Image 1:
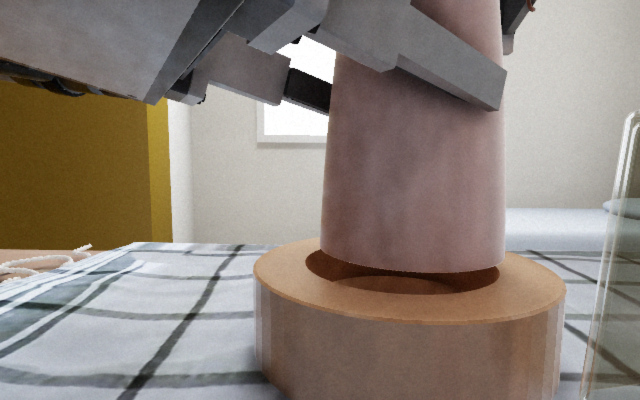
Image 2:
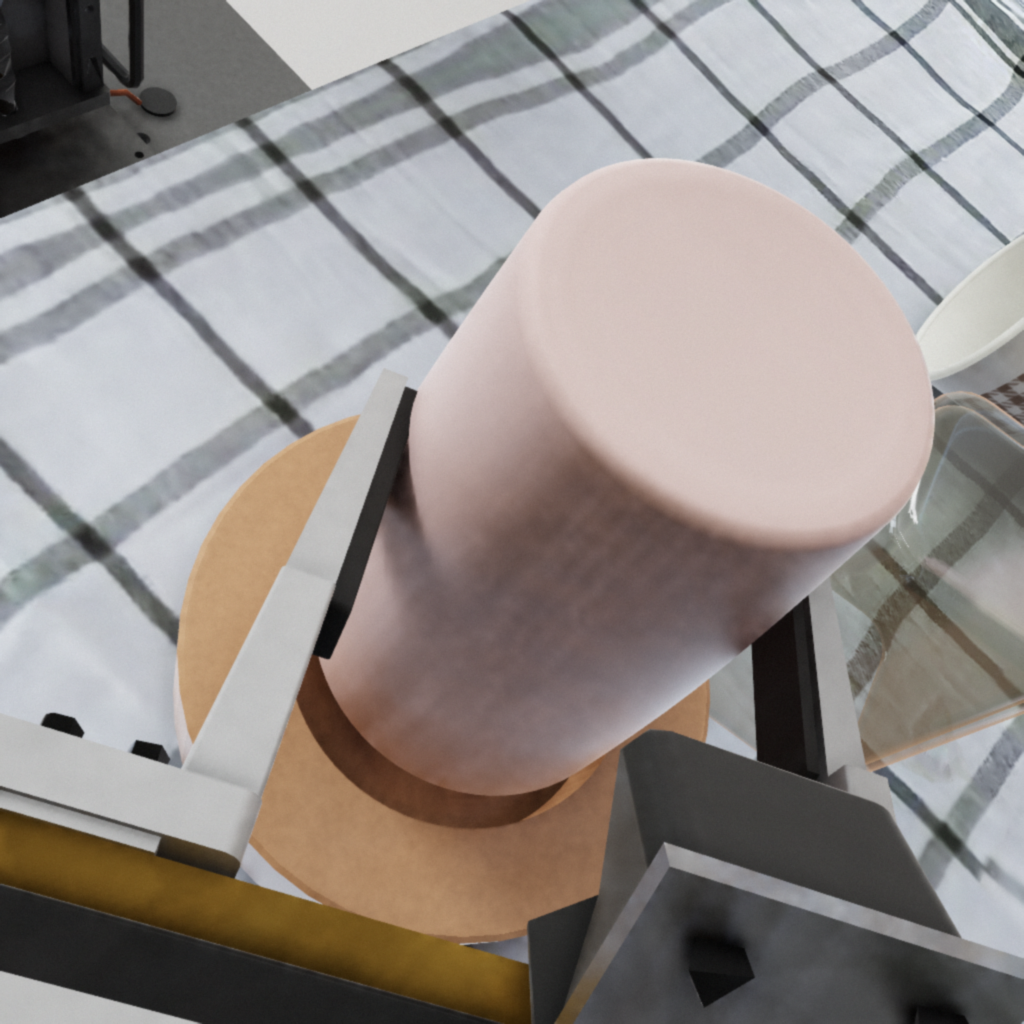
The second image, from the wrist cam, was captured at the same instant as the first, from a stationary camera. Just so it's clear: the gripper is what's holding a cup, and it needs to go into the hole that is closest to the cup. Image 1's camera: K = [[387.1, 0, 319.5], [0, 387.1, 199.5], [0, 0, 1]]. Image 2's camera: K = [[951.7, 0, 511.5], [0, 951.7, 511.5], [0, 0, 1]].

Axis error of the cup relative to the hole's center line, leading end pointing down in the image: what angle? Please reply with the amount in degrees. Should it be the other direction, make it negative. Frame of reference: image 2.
+1
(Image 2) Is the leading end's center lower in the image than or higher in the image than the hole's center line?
Higher
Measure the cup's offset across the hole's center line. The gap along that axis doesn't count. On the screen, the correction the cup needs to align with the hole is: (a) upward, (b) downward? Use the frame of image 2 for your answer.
(b) downward
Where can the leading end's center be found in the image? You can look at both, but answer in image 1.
(407, 248)
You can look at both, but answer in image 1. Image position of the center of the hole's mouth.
(397, 261)
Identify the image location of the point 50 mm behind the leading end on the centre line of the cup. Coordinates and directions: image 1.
(412, 130)
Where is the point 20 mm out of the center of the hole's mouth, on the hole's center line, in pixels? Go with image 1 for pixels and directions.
(399, 215)
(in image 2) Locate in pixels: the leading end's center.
(485, 620)
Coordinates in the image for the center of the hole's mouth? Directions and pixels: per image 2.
(467, 642)
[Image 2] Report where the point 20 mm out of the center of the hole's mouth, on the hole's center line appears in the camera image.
(496, 613)
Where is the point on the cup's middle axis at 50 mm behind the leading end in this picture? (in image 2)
(570, 525)
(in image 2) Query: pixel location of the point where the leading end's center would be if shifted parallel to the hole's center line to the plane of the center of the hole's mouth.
(477, 628)
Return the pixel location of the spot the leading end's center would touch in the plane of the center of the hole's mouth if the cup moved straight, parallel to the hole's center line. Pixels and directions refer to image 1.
(407, 261)
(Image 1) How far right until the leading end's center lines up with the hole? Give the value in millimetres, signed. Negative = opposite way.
-3.8
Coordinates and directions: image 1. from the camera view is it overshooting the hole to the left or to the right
to the right
